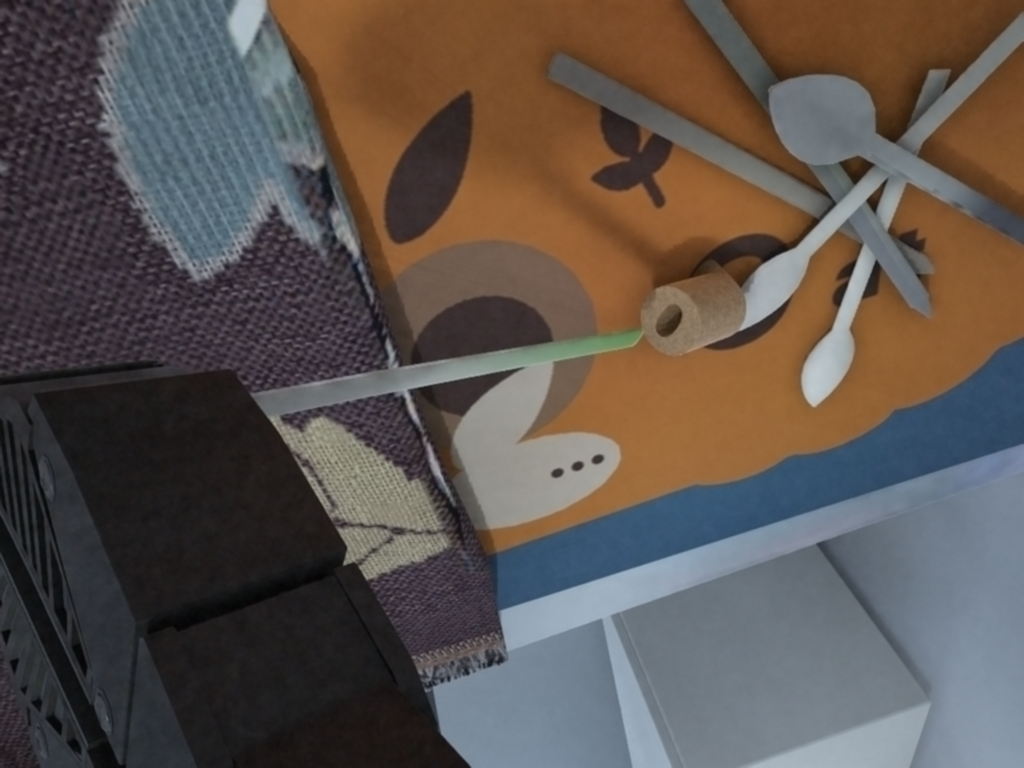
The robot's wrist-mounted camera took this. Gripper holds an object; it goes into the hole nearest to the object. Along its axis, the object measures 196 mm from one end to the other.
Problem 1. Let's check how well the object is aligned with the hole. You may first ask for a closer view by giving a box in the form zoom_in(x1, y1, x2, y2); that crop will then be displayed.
zoom_in(540, 240, 700, 400)
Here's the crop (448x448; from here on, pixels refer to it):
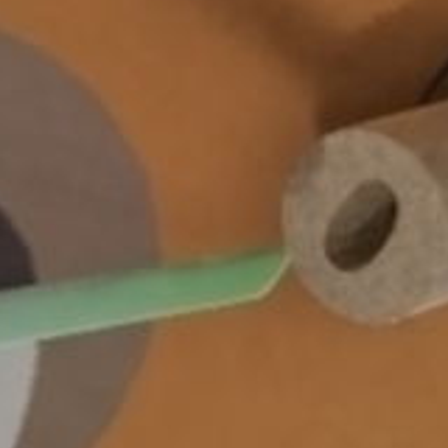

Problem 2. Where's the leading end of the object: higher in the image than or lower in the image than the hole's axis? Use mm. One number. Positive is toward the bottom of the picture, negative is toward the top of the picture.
2

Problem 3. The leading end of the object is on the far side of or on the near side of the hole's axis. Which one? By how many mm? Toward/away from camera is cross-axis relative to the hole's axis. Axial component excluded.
far side, 2 mm

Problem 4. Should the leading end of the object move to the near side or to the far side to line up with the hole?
near side

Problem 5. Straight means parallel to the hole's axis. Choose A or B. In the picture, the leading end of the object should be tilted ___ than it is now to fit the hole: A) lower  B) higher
B

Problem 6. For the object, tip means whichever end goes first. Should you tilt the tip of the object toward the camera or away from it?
toward

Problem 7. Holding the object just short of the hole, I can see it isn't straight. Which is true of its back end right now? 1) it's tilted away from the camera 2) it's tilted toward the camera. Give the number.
2

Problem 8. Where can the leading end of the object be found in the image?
(271, 272)

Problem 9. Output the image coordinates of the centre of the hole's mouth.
(361, 227)

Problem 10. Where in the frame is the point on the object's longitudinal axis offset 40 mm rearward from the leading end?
(75, 309)

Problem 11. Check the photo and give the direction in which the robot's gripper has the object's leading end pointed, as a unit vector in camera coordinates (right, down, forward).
[0.67, -0.15, 0.73]

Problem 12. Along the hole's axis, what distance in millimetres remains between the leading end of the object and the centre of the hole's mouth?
18 mm

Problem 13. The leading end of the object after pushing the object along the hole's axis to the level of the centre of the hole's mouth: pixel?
(354, 245)

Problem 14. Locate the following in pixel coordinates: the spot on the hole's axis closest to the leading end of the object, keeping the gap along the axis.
(278, 253)

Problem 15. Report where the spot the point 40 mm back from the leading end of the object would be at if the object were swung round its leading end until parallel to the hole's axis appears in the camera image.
(54, 343)
